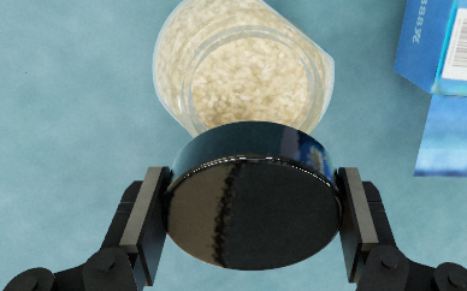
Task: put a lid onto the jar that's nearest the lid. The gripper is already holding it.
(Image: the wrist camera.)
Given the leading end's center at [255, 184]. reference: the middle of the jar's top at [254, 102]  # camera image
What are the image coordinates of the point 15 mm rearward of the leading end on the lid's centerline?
[254, 214]

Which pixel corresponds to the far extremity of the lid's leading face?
[270, 233]

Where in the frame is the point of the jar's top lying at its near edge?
[239, 30]

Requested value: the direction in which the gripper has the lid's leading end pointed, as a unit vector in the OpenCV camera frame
[-0.04, -0.60, 0.80]

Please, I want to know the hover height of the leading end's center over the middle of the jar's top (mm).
20.0 mm

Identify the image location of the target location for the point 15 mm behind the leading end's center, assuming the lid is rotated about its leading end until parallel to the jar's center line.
[258, 204]

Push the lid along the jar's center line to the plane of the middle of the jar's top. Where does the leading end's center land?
[251, 161]

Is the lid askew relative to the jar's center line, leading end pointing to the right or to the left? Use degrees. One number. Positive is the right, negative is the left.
9.4

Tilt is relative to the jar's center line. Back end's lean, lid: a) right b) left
b

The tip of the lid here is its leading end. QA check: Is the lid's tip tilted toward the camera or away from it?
The tip is tilted 16.2° toward the camera.

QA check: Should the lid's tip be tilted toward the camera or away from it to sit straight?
The tip should be tilted 16.2° away from the camera.

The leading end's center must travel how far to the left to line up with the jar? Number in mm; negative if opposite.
-6.3

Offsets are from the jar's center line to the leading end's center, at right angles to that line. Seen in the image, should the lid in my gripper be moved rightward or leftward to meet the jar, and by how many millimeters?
Rightward, 6.3 mm

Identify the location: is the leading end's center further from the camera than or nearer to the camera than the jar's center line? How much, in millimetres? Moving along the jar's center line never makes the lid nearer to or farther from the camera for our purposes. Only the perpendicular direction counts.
Further, 27.5 mm
